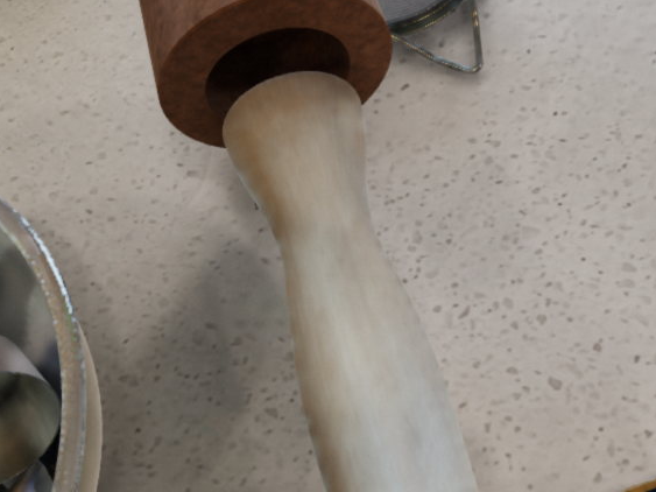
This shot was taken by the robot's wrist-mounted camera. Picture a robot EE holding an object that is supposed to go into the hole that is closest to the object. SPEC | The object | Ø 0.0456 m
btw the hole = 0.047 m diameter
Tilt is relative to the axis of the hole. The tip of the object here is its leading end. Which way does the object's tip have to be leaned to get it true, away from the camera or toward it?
Toward
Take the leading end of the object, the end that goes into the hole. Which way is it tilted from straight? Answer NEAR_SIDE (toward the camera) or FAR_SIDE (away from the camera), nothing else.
FAR_SIDE
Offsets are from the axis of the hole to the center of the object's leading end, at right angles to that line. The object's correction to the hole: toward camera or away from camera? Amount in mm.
Toward camera, 10 mm.
